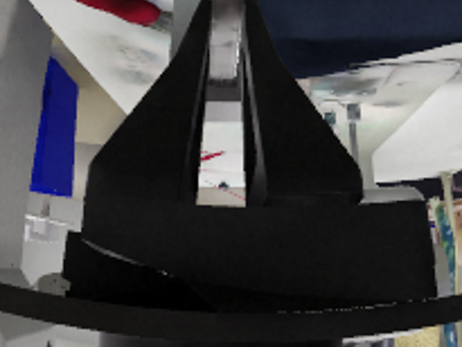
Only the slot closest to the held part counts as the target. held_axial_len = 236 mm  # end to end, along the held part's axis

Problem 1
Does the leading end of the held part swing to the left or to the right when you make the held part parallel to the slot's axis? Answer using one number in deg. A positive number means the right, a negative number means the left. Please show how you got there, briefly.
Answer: Leading end at x=223, y=76
50 mm back along its center line: x=225, y=31
If it were straight, that would be at x=223, y=29
The difference has a component of 2.1 px to the right
At about 2.76 px/mm, that's 2.1 / 2.76 = 0.8 mm
Its tail end leans asin(0.8 / 50) = 1° that way, so its leading end points to the left
=> +1
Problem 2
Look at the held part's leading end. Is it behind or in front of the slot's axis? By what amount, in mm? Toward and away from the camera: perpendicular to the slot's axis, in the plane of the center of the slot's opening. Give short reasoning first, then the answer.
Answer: Leading end at x=223, y=76, slot at x=222, y=83
Gap along the axis ≈ 2.8 mm
Pushed straight in, it lands at x=223, y=78
Its miss has a component of 4.4 px away from the viewer
Scale that way ≈ 2.03 px/mm
Offset = 4.4 / 2.03 = 2.2 mm
=> Behind, 2.2 mm
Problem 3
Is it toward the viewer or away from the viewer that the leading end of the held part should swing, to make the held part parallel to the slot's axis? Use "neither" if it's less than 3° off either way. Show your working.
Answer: If it were straight, the held part would be seen about 20° from end-on
It's seen about 19° from end-on
Its tail end leans 20 - 19 = 1° toward the viewer, so its leading end points away from the viewer
=> neither
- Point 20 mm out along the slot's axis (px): x=222, y=67
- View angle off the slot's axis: 20°
